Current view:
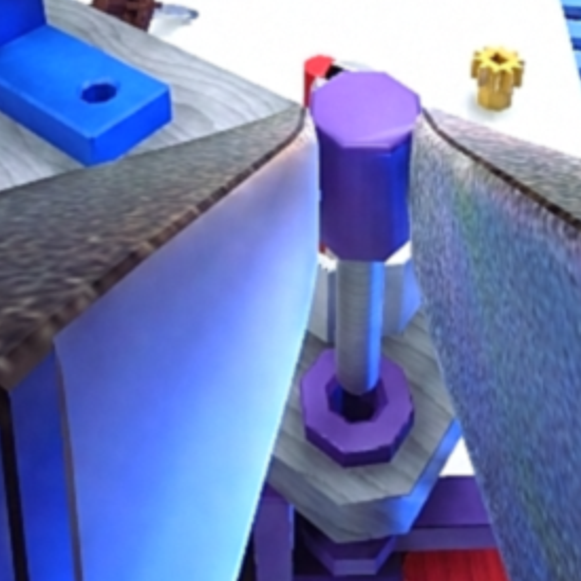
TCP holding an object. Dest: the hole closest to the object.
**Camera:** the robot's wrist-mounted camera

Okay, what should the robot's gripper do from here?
Tilt the object's upper end 8° away from the viewer, pivoting on its lower end. Move the object 0.6 mm toward the viewer. Then guide it straight in.
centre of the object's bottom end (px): (356, 383)
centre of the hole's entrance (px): (356, 394)
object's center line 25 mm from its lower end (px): (359, 292)
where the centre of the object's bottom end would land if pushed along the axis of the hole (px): (356, 391)
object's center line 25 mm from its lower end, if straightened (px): (361, 272)
